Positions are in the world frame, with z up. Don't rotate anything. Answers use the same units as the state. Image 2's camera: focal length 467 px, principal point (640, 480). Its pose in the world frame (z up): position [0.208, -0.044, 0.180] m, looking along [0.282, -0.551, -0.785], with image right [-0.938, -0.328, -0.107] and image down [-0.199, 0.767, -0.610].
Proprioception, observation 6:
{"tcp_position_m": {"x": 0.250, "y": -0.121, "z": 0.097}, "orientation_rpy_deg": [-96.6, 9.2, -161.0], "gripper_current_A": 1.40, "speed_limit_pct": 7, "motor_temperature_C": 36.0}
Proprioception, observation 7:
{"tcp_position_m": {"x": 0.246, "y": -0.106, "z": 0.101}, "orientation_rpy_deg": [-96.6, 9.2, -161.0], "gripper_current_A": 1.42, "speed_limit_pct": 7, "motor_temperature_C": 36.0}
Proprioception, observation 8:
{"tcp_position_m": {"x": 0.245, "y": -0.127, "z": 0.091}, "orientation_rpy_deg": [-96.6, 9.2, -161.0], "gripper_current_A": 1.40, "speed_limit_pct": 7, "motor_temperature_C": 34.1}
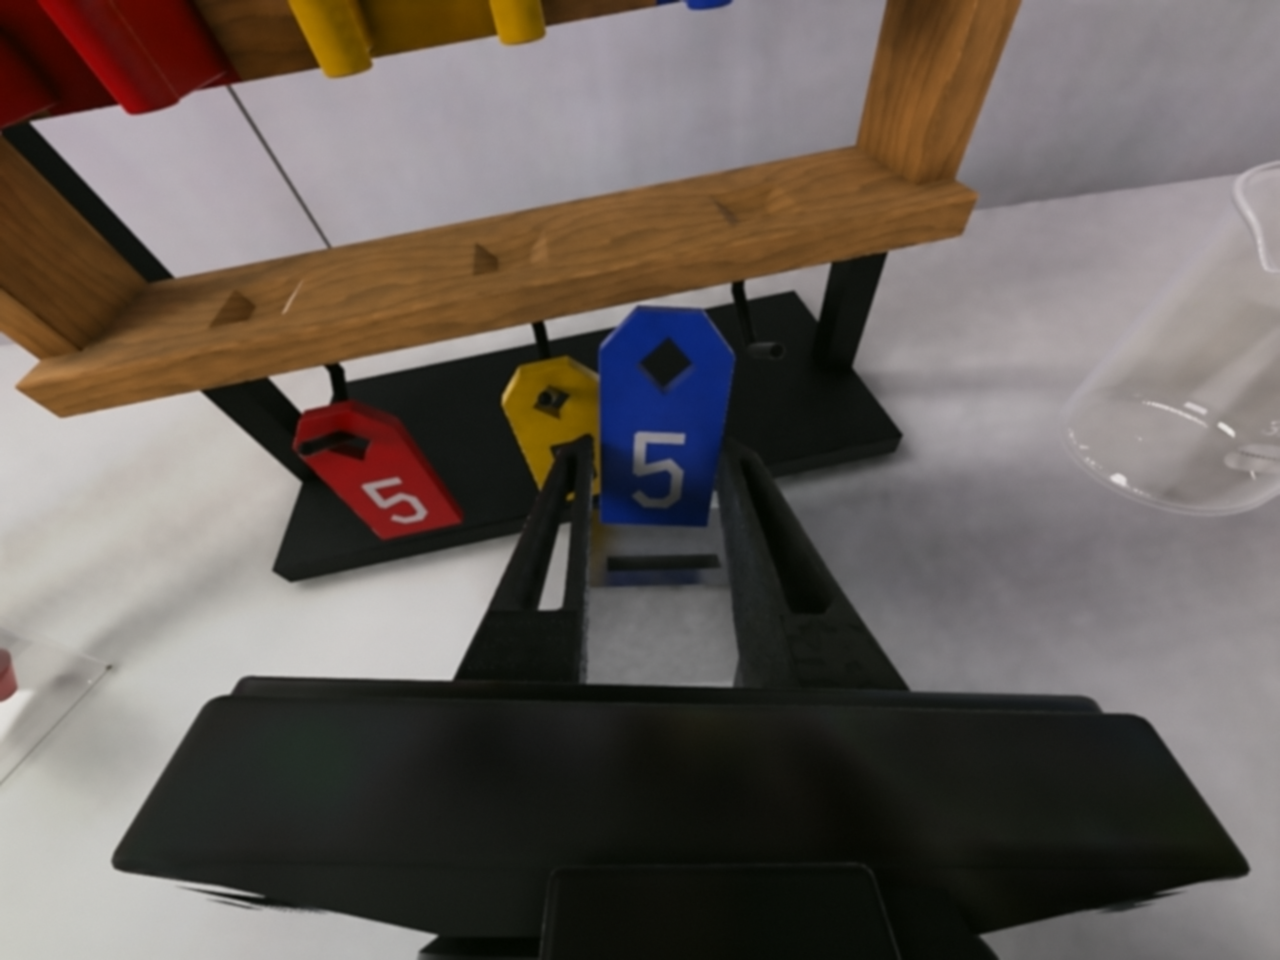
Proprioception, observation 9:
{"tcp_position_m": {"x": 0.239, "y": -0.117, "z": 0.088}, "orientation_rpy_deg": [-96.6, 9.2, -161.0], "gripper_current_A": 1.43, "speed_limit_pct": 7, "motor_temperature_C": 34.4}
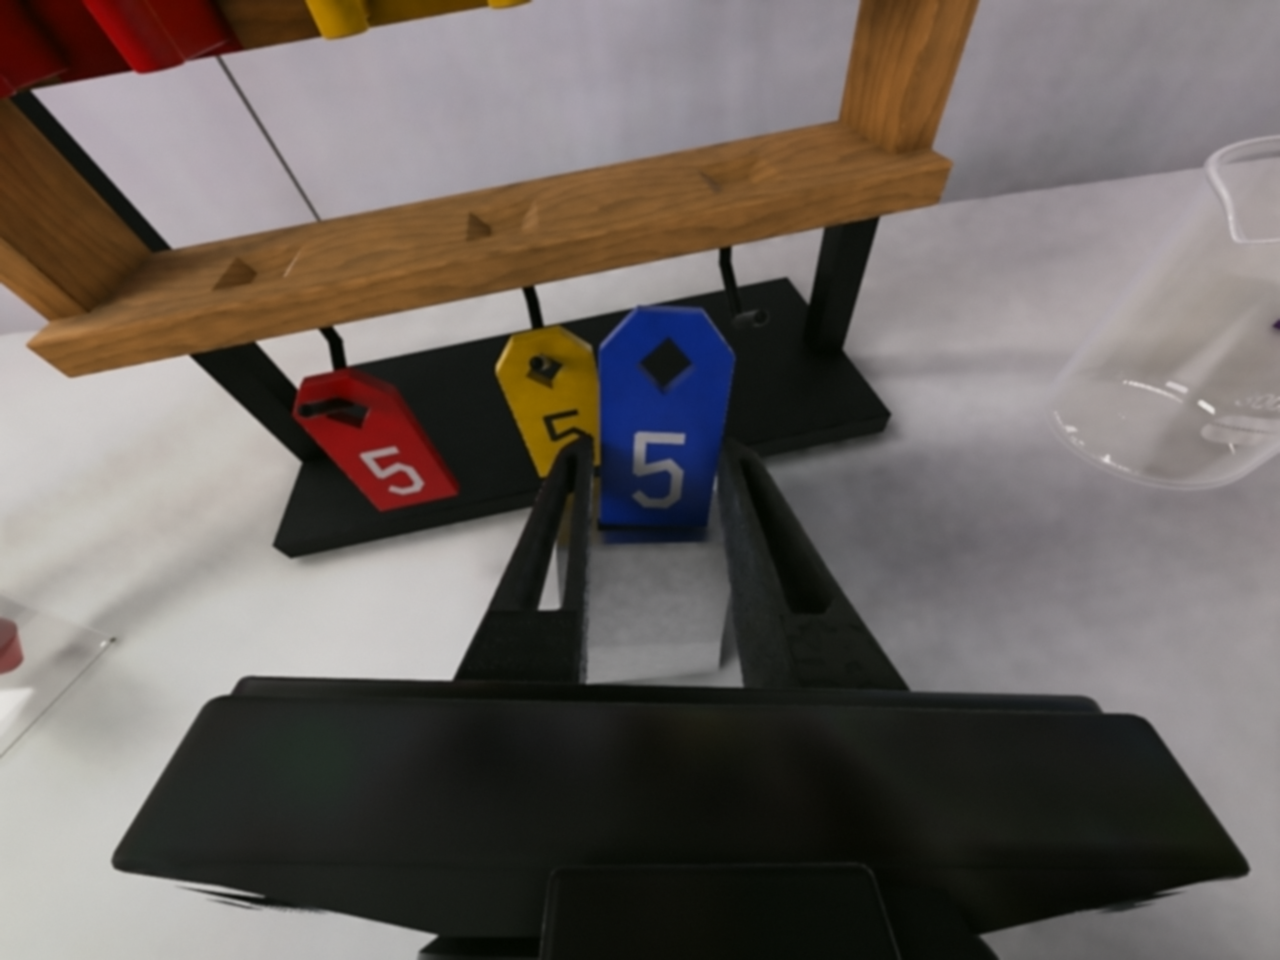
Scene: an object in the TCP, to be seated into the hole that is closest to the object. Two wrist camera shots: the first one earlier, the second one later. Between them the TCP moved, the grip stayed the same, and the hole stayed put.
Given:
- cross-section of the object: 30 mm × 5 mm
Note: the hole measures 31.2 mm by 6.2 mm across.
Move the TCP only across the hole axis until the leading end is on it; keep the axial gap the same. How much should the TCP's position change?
{"x": 0.000, "y": 0.000, "z": 0.000}

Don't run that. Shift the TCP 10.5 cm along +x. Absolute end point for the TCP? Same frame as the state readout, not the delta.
{"x": 0.344, "y": -0.117, "z": 0.088}
